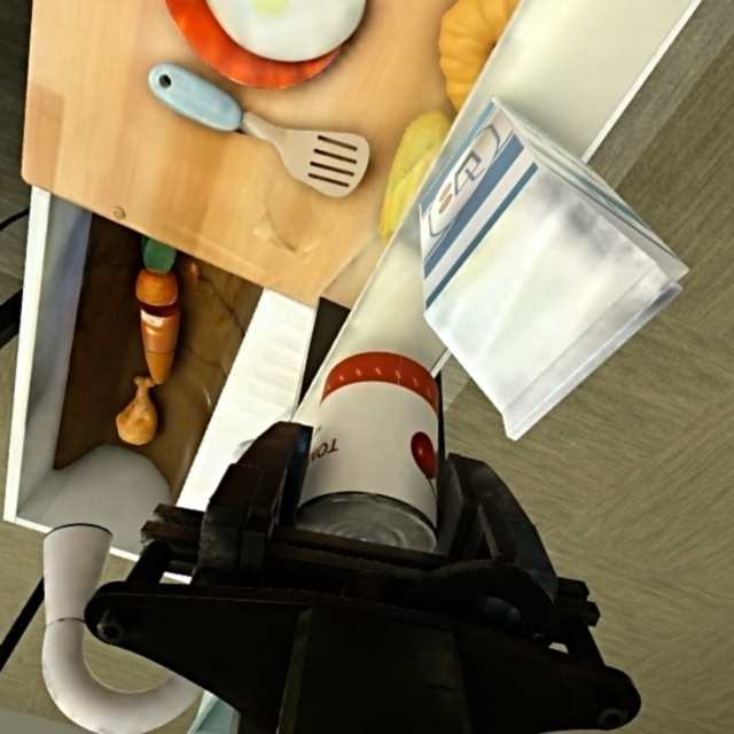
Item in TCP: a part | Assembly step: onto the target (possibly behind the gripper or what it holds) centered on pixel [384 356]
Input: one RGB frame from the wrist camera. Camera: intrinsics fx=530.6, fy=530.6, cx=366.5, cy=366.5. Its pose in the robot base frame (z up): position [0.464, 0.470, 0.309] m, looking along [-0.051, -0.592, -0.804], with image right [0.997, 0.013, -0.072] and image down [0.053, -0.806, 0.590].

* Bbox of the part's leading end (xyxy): [324, 351, 438, 431]

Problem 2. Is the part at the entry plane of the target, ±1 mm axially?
No

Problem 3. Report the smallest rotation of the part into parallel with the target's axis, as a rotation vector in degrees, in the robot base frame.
[-7, 1, 0]
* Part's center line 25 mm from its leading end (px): [374, 448]

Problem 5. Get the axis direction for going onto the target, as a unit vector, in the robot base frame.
[0.00, 0.00, -1.00]
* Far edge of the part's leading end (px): [378, 431]

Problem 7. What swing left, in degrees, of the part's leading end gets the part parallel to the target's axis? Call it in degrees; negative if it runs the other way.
+1.3

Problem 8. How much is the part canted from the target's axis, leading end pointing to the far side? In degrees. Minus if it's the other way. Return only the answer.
-6.9
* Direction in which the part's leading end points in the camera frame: [0.10, -0.68, 0.73]
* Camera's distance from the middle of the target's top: 21.2 cm
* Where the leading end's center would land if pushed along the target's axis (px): [384, 356]

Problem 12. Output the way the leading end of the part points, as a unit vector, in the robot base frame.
[0.03, 0.12, -0.99]
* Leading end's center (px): [380, 394]
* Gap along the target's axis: 2.41 cm
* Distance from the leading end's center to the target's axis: 0.04 cm
